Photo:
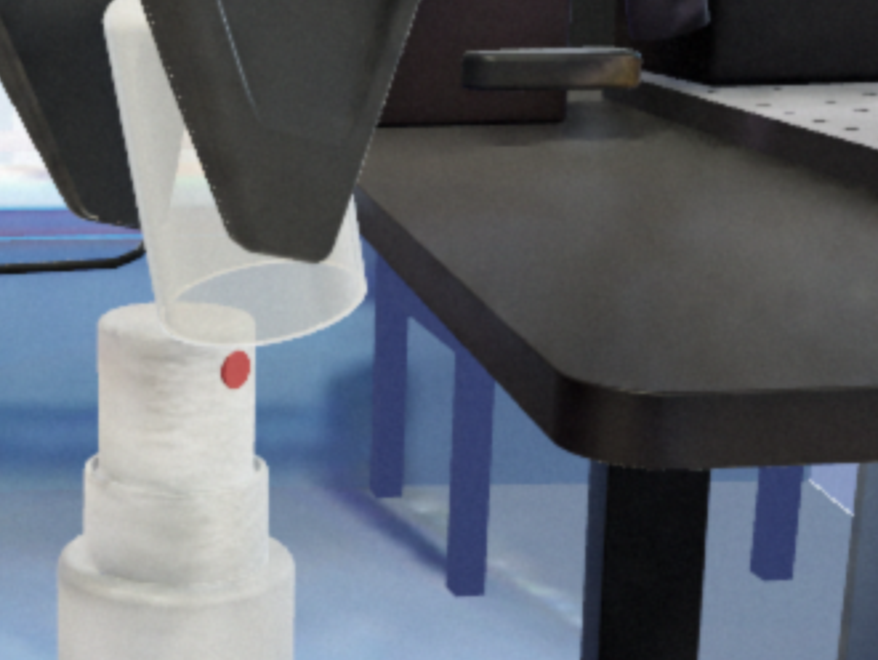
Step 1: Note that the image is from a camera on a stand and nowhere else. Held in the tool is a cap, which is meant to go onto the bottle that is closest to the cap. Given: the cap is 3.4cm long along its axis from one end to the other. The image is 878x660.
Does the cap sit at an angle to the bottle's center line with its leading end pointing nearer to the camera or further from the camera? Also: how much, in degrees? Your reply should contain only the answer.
further, 11 deg

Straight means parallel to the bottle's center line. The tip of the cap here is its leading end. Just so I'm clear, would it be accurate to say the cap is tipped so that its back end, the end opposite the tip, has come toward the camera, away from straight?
Yes

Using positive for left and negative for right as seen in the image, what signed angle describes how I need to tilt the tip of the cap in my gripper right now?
10°

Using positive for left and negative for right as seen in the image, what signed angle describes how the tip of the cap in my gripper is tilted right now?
-10°

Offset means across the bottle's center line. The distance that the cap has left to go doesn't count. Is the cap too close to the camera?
Yes.

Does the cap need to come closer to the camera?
No.
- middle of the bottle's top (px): [176, 316]
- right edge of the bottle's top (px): [256, 316]
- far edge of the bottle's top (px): [178, 299]
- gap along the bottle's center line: 2.7 mm
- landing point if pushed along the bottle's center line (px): [261, 327]
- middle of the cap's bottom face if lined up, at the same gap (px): [176, 291]
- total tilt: 15 deg
